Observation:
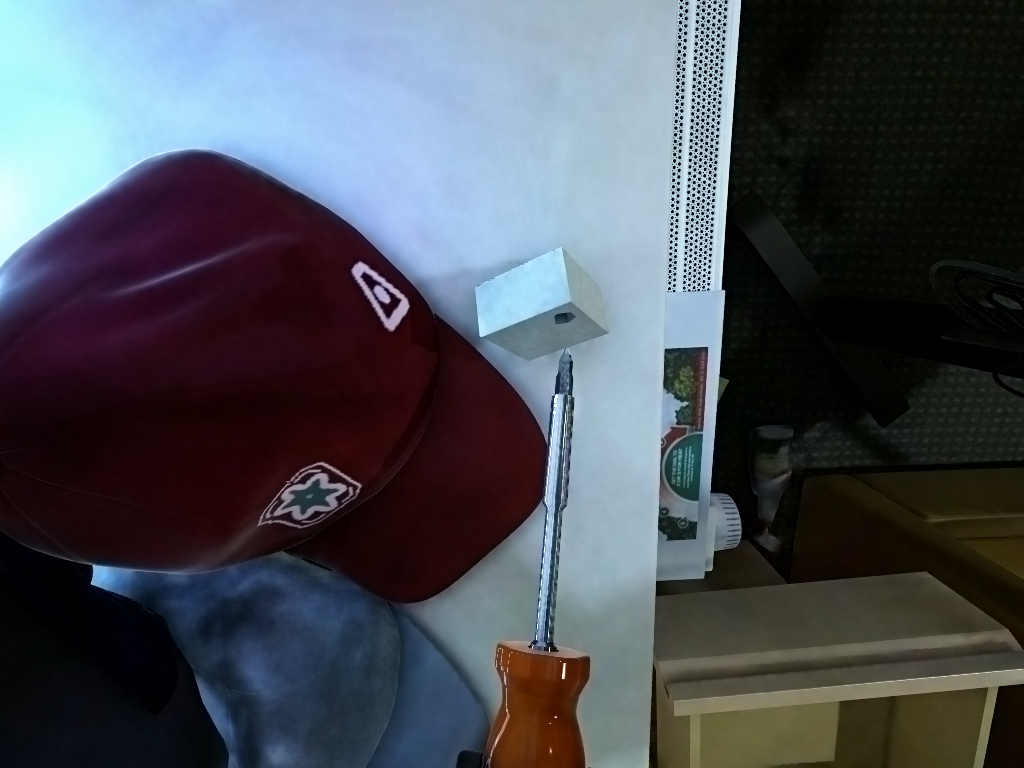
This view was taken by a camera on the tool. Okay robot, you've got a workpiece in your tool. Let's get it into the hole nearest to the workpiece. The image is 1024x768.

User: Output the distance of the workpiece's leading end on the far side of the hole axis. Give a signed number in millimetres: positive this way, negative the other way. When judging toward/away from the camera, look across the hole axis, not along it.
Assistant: 8.1

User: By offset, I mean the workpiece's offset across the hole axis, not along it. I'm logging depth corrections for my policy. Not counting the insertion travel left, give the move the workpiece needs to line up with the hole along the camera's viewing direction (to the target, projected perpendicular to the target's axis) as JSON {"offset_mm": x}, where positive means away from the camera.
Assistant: {"offset_mm": -8.1}
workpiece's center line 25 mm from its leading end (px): [562, 406]
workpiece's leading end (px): [567, 348]
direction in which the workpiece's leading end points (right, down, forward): [0.11, -0.92, 0.38]
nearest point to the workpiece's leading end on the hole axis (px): [566, 340]

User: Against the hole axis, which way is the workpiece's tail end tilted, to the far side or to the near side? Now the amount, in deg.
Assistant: 5.0° to the near side

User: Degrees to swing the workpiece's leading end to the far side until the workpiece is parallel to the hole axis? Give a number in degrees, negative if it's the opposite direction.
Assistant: -5.0
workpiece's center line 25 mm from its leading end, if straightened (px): [576, 407]

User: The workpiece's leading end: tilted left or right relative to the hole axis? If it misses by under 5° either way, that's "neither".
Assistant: right

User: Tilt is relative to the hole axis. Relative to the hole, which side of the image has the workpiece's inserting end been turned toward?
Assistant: Right
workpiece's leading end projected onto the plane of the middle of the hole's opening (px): [563, 327]
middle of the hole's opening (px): [562, 318]
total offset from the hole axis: 8.1 mm
